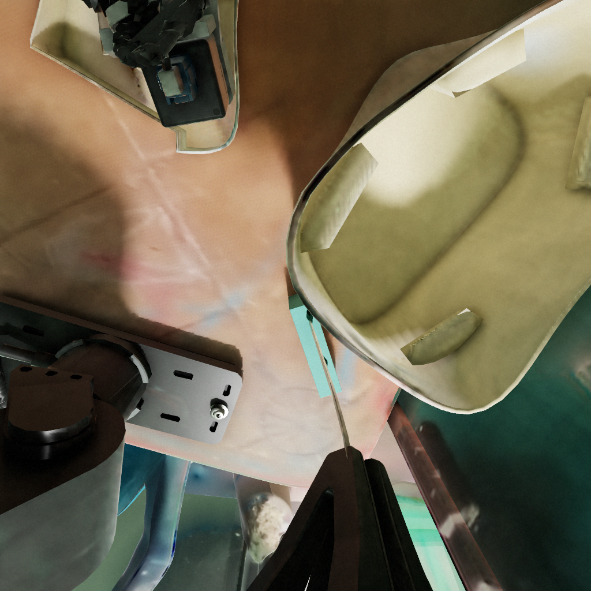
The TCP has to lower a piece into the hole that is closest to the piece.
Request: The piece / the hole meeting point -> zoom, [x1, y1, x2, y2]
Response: [260, 270, 360, 370]
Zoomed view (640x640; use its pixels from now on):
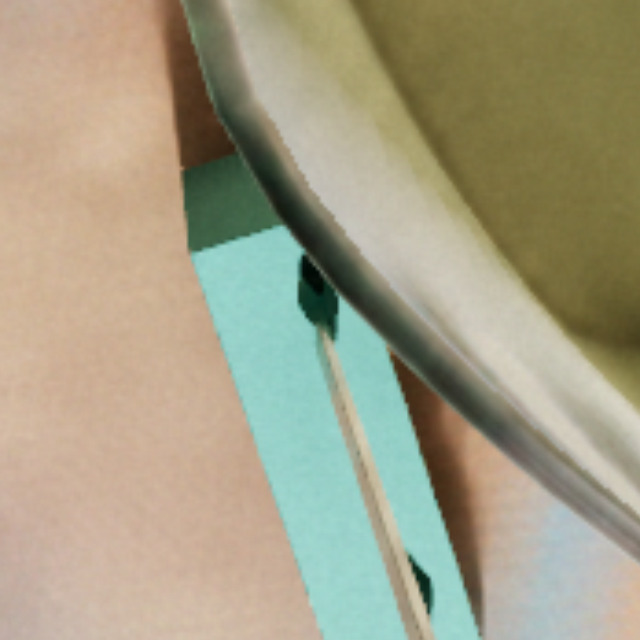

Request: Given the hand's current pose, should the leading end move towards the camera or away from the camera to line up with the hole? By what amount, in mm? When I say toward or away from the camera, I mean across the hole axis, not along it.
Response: towards, 4.9 mm
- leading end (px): (323, 344)
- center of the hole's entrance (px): (317, 299)
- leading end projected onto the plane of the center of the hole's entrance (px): (323, 341)
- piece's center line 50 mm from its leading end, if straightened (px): (373, 546)
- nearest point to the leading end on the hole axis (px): (318, 302)

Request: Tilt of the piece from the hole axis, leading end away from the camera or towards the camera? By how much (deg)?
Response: away, 1.2°
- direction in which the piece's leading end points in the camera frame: [-0.06, -0.26, 0.96]

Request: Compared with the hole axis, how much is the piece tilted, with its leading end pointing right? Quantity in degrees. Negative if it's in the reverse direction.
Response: -0.8
